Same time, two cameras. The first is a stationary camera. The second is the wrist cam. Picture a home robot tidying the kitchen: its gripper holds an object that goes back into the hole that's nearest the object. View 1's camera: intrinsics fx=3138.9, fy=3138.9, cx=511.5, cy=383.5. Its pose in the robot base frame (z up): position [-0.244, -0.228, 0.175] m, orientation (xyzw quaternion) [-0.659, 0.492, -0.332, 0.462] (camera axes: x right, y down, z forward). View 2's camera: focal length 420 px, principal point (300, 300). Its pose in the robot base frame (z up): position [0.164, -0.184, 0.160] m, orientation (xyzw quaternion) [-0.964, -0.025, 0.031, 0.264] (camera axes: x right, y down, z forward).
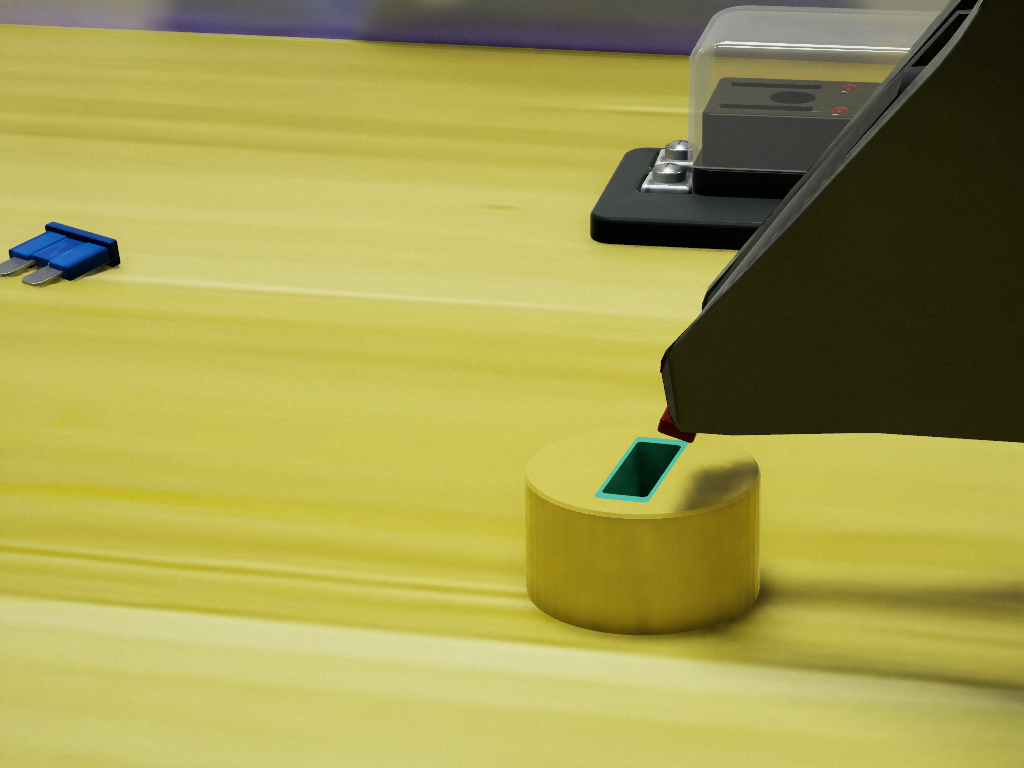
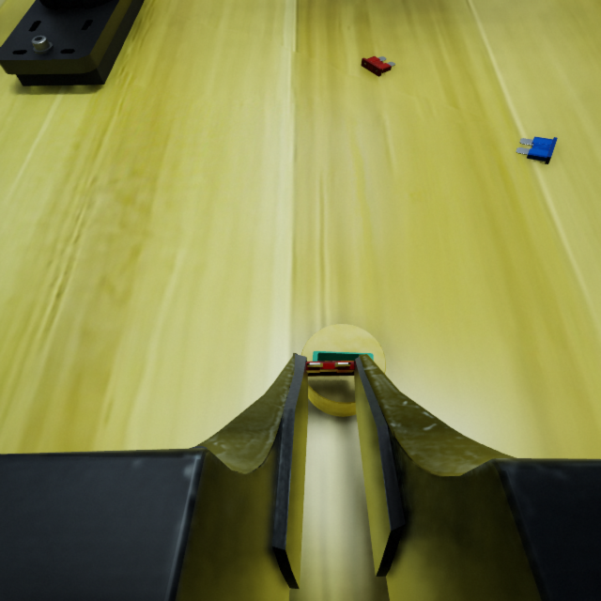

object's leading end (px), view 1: (686, 413)
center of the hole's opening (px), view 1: (642, 468)
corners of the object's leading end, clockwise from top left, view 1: (681, 383), (716, 396), (692, 445), (655, 432)
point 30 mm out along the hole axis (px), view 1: (641, 275)
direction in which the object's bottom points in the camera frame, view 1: [-0.26, 0.88, 0.41]
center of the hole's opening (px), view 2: (342, 361)
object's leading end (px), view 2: (328, 368)
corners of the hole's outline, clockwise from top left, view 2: (317, 352), (368, 354), (368, 370), (317, 368)
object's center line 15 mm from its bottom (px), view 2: (328, 364)
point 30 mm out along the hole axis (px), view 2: (346, 327)
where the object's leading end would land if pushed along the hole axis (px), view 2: (327, 379)
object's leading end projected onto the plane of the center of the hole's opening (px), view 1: (686, 489)

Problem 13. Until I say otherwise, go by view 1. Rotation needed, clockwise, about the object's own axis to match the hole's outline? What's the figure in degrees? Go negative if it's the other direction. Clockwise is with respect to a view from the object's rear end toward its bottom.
+3.5

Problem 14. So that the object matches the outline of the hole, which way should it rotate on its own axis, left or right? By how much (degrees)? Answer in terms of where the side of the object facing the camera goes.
left, 3.5 degrees

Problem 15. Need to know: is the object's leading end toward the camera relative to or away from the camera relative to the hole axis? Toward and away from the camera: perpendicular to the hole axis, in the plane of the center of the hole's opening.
toward

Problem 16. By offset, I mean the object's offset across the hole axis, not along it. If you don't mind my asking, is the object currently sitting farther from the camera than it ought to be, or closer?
closer

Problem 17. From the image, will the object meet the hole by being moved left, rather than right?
Yes

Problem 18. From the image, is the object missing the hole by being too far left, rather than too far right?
No

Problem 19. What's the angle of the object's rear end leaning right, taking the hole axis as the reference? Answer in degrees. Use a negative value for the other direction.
+16.1

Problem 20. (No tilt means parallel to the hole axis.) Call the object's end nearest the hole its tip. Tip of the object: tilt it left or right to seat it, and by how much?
Right by 16.1°

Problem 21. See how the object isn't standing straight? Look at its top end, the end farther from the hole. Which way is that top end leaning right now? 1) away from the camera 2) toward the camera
2

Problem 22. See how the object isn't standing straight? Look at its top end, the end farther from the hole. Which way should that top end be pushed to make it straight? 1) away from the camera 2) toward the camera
1

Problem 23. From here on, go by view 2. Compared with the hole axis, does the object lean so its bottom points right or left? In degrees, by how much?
left, 1.4 degrees
